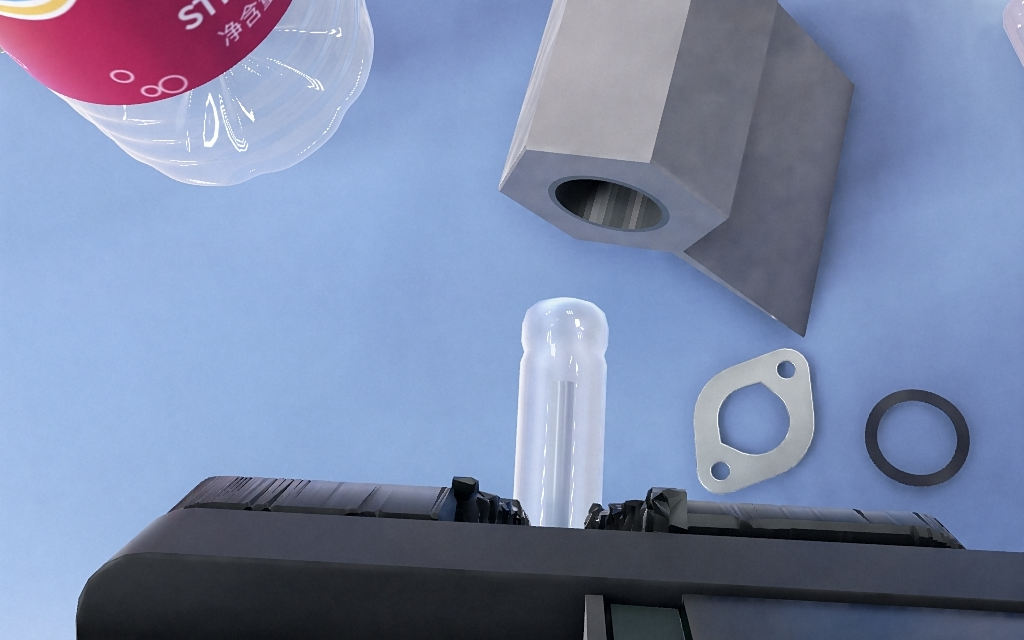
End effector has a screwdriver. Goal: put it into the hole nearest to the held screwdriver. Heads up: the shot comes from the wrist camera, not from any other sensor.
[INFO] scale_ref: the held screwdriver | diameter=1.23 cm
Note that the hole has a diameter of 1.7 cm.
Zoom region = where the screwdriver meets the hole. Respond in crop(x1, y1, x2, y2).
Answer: crop(330, 0, 910, 580)
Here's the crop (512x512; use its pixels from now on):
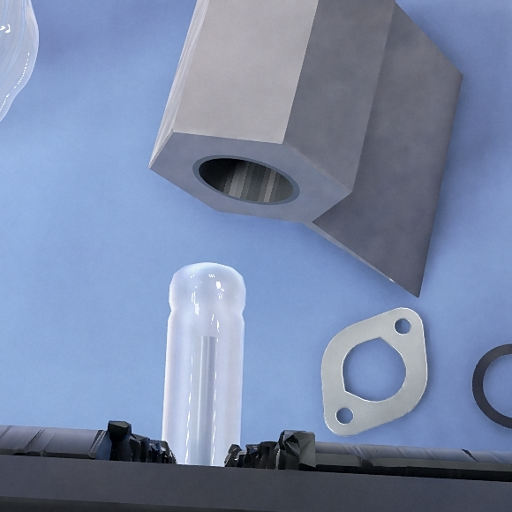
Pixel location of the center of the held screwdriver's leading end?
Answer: (208, 264)
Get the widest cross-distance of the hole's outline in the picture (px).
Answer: 97 px
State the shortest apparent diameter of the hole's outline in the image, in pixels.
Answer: 38 px
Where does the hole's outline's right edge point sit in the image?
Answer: (292, 193)
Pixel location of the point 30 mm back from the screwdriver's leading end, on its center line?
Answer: (200, 451)
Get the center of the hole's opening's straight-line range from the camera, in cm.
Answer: 16.6 cm
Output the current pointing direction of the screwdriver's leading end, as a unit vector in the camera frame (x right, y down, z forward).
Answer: [0.05, -0.98, 0.17]
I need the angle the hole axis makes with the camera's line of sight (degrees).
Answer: 67°
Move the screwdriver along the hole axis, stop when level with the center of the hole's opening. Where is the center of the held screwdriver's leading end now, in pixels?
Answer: (236, 160)
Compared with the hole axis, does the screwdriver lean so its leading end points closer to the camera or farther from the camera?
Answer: Closer
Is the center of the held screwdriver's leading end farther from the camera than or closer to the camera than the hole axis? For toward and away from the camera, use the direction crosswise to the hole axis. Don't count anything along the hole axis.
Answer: Closer
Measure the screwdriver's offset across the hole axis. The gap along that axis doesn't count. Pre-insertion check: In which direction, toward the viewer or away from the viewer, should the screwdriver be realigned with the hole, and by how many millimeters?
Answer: Away from the viewer, 7.5 mm
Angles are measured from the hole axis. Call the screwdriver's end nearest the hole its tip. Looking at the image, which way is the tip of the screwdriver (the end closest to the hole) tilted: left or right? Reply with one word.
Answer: left
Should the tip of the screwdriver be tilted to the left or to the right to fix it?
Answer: The tip should be tilted to the right.
